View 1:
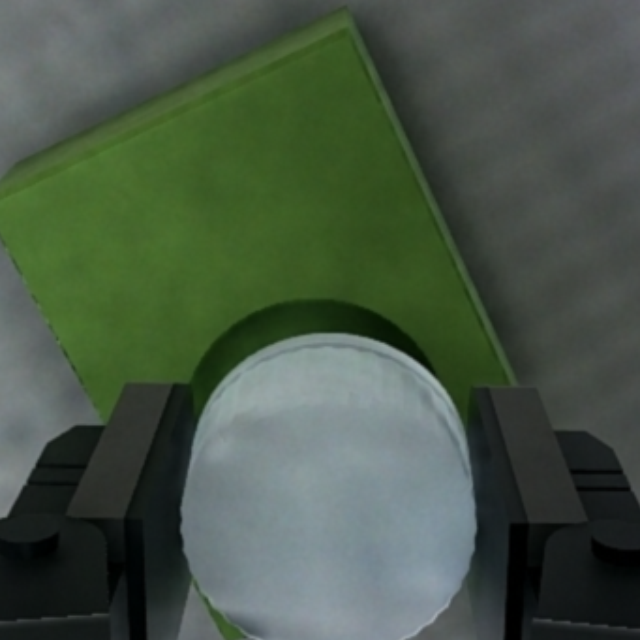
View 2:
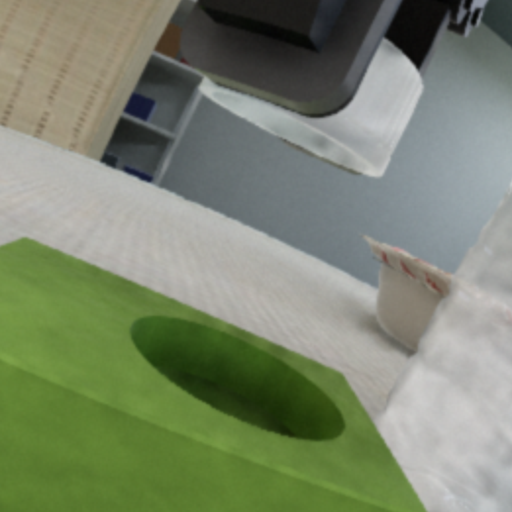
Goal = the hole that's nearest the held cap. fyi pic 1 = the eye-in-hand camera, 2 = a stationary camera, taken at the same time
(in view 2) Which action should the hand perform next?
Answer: Shift the held cap 9 mm to the right and 5 mm toward the viewer. Then slide it straight in.
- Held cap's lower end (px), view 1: (330, 465)
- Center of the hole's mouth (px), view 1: (314, 426)
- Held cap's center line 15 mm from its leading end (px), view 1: (326, 528)
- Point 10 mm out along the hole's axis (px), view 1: (313, 456)
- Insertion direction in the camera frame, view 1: [0.00, -0.34, 0.94]
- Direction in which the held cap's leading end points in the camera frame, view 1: [0.03, -0.35, 0.94]
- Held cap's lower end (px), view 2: (289, 131)
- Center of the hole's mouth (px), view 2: (240, 371)
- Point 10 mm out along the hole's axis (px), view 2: (269, 313)
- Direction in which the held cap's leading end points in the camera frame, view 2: [-0.44, 0.84, 0.31]
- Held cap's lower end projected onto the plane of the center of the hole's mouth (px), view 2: (190, 337)
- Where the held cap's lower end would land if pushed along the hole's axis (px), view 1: (330, 353)

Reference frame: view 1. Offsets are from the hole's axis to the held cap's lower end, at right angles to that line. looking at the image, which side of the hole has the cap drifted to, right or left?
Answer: right

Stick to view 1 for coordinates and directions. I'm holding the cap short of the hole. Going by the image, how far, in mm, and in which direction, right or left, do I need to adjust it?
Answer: 2 mm, left
